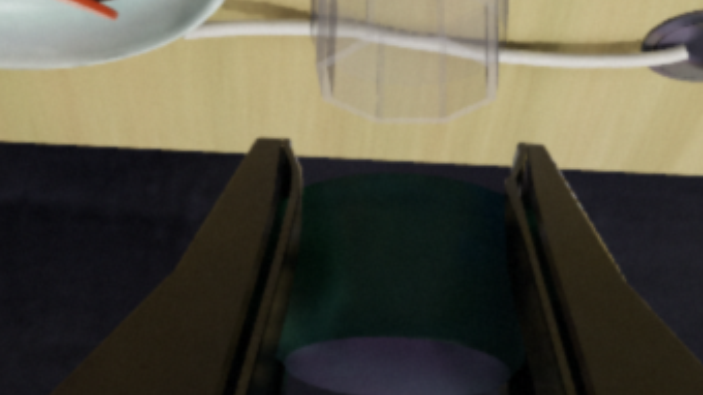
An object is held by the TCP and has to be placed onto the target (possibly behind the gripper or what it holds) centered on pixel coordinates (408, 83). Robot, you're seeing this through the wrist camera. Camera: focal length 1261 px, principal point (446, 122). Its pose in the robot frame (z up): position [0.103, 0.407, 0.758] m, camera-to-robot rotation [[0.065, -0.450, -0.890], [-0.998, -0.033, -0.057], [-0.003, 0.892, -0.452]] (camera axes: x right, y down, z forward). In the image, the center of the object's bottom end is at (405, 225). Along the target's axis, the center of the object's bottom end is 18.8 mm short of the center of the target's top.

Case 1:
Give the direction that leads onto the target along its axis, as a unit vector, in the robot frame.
[0.00, 0.00, -1.00]
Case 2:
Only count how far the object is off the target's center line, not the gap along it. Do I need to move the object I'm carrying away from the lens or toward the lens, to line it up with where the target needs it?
I need to move it toward the lens.
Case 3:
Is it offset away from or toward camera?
Away
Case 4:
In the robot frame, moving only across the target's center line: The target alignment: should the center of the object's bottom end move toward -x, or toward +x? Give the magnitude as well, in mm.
+x, 3.0 mm
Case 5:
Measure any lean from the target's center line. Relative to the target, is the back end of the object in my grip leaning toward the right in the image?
No
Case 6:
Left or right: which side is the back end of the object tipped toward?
Left
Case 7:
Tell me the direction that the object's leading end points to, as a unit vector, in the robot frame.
[0.00, -0.04, -1.00]
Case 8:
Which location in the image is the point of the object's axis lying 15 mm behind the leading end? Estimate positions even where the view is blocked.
(398, 341)
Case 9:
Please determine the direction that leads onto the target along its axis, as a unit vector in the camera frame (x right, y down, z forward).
[0.00, -0.89, 0.45]
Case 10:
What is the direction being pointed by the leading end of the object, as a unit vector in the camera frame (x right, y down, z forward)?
[0.04, -0.89, 0.45]
